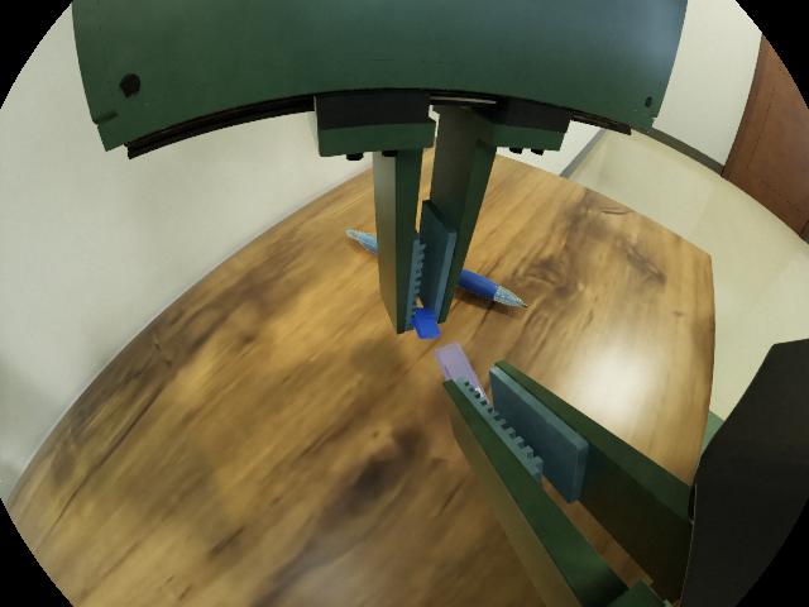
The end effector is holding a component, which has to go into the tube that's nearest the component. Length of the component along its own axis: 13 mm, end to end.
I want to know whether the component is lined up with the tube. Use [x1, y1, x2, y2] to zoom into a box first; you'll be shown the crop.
[360, 270, 490, 400]
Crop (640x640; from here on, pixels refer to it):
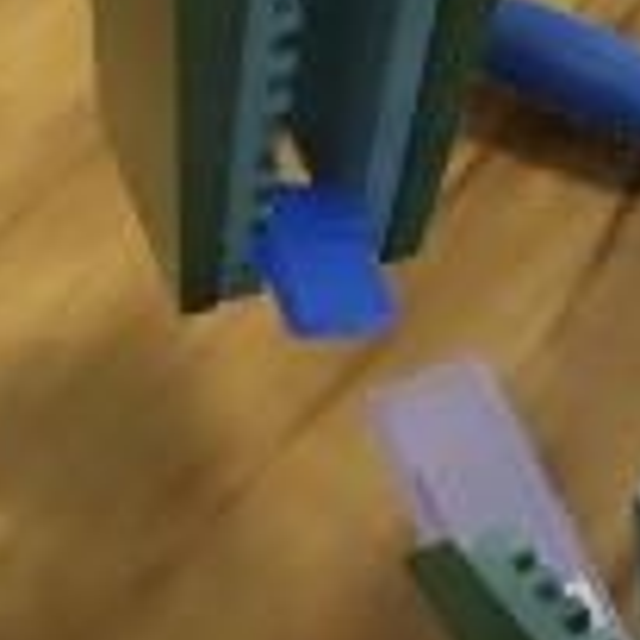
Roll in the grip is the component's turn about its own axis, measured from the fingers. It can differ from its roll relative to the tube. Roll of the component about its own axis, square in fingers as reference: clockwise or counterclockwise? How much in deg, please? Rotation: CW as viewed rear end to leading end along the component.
counterclockwise, 21°
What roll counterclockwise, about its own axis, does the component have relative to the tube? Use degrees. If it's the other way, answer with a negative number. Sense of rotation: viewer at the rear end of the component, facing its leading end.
29
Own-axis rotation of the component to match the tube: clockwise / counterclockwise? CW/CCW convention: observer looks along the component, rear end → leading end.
clockwise
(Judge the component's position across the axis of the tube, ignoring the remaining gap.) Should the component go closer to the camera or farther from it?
Farther
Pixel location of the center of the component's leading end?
(345, 326)
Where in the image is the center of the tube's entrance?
(422, 384)
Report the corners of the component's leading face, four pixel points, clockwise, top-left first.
(308, 316), (401, 311), (380, 335), (287, 341)
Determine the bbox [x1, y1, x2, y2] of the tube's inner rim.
[369, 354, 476, 414]
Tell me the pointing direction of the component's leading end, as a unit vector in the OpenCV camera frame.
[0.32, 0.78, -0.53]
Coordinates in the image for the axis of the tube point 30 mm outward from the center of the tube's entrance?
(296, 126)
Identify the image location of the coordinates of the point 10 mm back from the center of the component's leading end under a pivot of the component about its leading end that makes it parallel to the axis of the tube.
(301, 231)
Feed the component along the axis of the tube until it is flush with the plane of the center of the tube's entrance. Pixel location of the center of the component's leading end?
(360, 359)
